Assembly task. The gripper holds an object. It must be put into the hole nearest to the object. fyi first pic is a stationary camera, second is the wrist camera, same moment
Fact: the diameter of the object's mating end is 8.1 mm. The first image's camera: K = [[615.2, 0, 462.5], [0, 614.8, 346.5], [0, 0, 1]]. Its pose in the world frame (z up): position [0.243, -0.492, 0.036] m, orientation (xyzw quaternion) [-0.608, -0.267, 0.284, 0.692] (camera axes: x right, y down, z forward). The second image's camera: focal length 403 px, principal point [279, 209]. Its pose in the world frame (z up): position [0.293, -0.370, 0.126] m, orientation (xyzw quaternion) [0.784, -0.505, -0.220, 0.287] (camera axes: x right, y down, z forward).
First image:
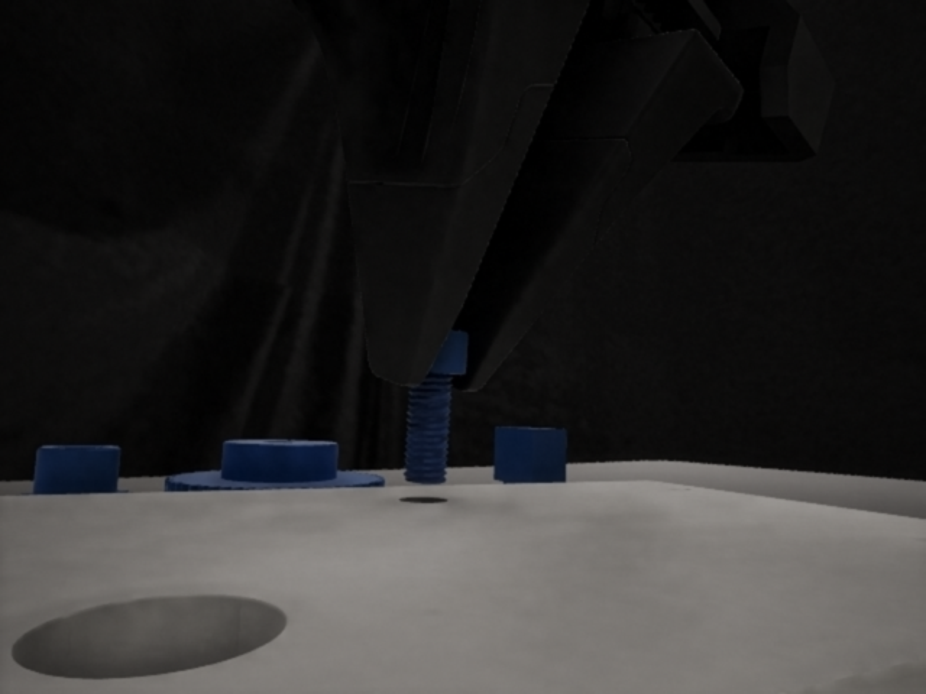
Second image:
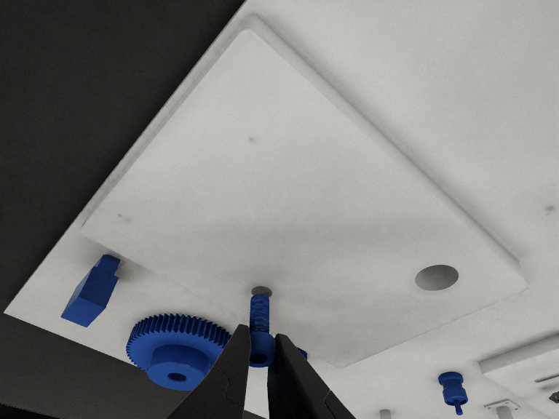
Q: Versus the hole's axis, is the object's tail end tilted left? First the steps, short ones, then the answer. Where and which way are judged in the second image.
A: Leading end at [260, 299]
20 mm back along its center line: [258, 340]
If it were straight, that would be at [255, 342]
The difference has a component of 3.2 px right
At about 2.54 px/mm, that's 3.2 / 2.54 = 1.3 mm
Its tail end leans asin(1.3 / 20) = 4° that way, so its leading end points left
=> no

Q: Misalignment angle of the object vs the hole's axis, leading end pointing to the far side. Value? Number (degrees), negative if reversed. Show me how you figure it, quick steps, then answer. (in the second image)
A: Leading end at [260, 299]
20 mm back along its center line: [258, 340]
If it were straight, that would be at [255, 342]
The difference has a component of 2.2 px to the near side
At about 1.3 px/mm, that's 2.2 / 1.3 = 1.7 mm
Its tail end leans asin(1.7 / 20) = 5° that way, so its leading end points to the far side
=> 5

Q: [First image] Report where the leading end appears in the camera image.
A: [424, 479]

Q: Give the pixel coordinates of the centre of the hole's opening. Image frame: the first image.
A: [423, 499]

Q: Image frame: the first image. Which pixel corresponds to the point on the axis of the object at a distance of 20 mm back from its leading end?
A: [432, 373]

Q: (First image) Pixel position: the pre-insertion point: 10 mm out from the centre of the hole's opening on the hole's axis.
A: [425, 445]

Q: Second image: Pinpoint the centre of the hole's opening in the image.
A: [261, 292]

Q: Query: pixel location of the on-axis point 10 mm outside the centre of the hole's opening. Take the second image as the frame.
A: [259, 312]

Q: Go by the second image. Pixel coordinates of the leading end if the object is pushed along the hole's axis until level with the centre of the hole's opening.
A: [260, 292]

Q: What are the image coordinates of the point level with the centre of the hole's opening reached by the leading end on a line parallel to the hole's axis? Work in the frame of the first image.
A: [423, 499]

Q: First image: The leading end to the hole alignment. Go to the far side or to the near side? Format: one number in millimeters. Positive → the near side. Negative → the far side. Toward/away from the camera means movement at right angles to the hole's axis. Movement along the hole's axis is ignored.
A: 0.5
